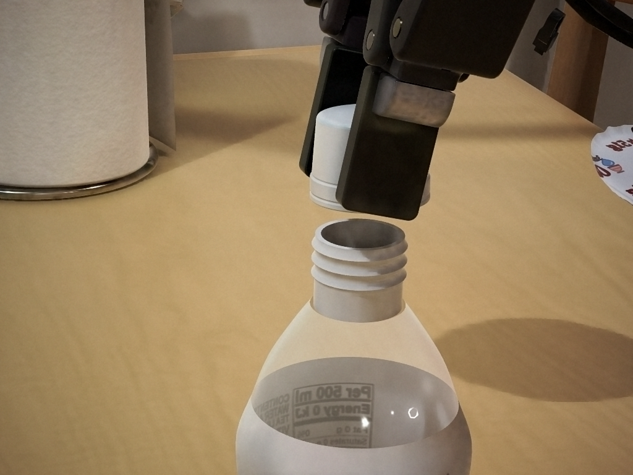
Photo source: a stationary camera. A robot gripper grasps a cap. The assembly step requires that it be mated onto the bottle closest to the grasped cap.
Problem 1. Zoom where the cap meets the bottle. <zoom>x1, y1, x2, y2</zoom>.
<zoom>300, 120, 470, 290</zoom>
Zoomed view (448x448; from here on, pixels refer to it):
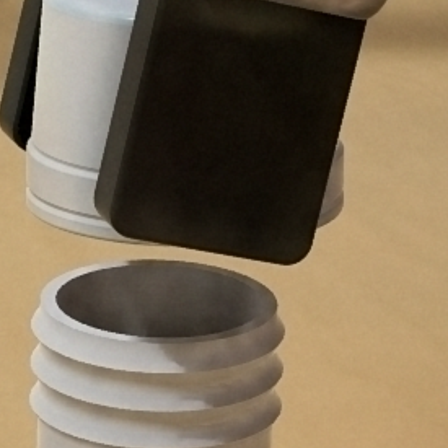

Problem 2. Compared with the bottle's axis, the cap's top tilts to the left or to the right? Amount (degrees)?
Left, 1.3°

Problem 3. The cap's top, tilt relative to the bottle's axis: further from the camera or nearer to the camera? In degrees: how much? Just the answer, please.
Further, 4.1°

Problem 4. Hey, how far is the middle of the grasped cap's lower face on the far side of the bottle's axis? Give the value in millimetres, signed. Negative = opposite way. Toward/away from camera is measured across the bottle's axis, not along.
-3.3

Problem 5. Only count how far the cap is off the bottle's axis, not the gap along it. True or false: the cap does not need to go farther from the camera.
False
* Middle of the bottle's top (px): (158, 300)
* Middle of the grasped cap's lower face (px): (184, 205)
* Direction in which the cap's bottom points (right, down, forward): [0.00, 0.96, 0.28]
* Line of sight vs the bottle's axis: 69.5°

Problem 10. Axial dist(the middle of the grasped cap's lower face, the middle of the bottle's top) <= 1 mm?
No
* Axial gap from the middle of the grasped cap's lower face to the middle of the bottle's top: 11.8 mm
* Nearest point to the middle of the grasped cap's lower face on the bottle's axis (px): (162, 194)
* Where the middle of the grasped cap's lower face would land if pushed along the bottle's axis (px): (181, 312)
